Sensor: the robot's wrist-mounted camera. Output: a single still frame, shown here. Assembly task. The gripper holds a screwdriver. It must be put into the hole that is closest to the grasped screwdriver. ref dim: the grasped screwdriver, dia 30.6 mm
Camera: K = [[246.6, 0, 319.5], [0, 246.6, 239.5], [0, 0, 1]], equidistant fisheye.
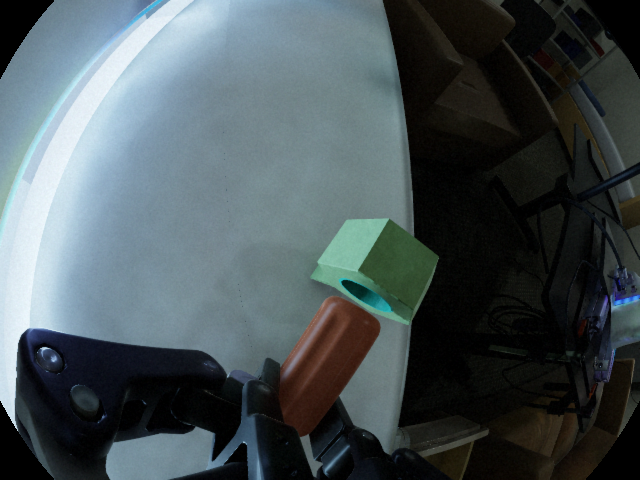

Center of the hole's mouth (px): [365, 296]
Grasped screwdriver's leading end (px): [357, 308]
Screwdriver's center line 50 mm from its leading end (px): [299, 395]
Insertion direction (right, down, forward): [0.55, -0.77, 0.32]
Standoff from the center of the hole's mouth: 11.6 mm
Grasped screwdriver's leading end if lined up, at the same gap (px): [354, 313]
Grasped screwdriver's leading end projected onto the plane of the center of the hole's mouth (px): [369, 288]

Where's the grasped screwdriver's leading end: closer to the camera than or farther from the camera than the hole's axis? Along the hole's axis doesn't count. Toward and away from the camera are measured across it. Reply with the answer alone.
Closer

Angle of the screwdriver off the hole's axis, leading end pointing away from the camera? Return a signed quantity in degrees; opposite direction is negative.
-4.4

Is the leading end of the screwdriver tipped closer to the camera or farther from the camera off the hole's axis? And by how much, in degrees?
Closer, 4.4 degrees
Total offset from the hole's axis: 18.3 mm
